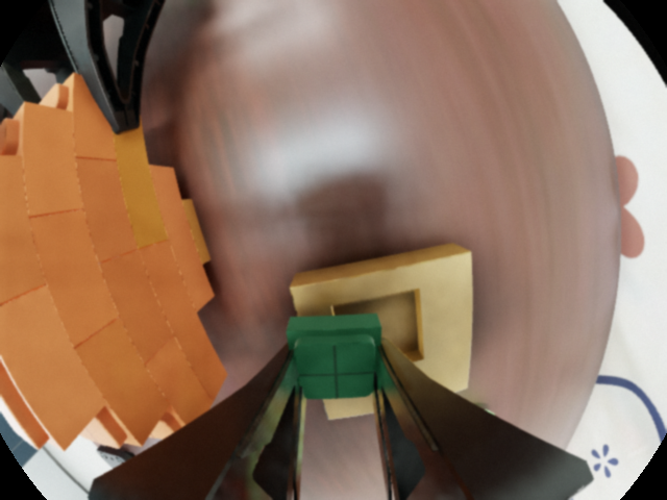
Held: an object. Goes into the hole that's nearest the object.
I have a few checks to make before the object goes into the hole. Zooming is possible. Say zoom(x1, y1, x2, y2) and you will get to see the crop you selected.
zoom(230, 180, 520, 470)
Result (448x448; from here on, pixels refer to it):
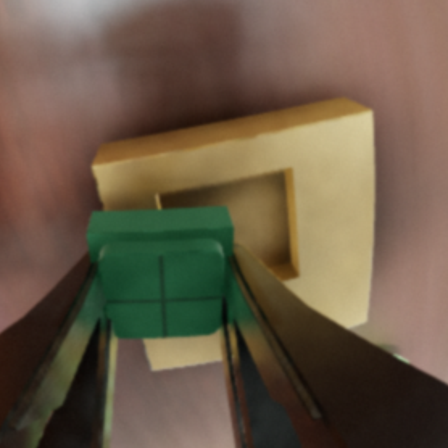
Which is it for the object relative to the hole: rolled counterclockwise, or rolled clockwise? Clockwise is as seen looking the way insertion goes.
Clockwise
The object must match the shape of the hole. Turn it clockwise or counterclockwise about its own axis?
Counterclockwise
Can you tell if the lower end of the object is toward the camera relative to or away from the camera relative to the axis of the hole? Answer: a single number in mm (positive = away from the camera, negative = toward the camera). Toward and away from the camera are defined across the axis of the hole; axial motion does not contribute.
-4.3
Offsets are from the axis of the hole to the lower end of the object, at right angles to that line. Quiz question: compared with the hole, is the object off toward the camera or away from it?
Toward it
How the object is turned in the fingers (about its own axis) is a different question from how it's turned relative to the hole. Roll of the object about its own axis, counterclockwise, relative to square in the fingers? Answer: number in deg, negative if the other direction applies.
-1
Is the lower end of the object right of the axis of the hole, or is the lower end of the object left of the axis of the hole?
Left
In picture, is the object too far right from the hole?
No
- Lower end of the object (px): [162, 262]
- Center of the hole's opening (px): [233, 240]
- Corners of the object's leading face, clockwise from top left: [91, 210], [227, 205], [222, 304], [106, 308]
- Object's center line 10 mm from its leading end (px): [162, 288]
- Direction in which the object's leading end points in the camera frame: [-0.01, -0.27, 0.96]
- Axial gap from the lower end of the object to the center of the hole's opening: 10.8 mm
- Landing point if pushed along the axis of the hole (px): [161, 241]
